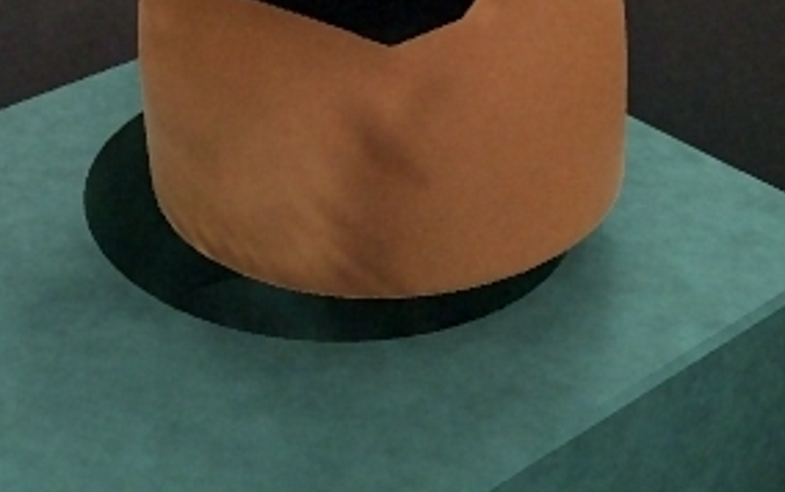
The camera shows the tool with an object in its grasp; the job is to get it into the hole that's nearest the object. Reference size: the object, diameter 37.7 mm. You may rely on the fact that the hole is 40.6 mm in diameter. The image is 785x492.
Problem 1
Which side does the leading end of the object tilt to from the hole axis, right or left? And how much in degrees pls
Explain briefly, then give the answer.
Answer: Leading end at [380, 161]
10 mm back along its center line: [376, 51]
If it were straight, that would be at [385, 50]
The difference has a component of 9.3 px left
At about 12.93 px/mm, that's 9.3 / 12.93 = 0.7 mm
Its upper end leans asin(0.7 / 10) = 4° that way, so its leading end points right
=> right, 4°
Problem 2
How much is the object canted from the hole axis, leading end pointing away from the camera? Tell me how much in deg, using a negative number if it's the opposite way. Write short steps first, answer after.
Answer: If it were straight, the object would be seen about 59° from end-on
It's seen about 58° from end-on
Its upper end leans 59 - 58 = 1° toward the camera, so its leading end points away from the camera
=> 1
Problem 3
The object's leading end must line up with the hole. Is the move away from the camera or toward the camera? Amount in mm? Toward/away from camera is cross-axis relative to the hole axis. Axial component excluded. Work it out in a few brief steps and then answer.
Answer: Leading end at [380, 161], hole at [324, 190]
Gap along the axis ≈ 4.7 mm
Pushed straight in, it lands at [378, 211]
Its miss has a component of 18.1 px toward the camera
Scale that way ≈ 6.7 px/mm
Offset = 18.1 / 6.7 = 2.7 mm
=> away, 2.7 mm
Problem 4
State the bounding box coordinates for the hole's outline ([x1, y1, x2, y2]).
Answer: [84, 71, 574, 342]
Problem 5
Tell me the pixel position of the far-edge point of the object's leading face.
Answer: [381, 48]
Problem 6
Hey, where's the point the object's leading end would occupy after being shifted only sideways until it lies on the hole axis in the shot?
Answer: [326, 140]
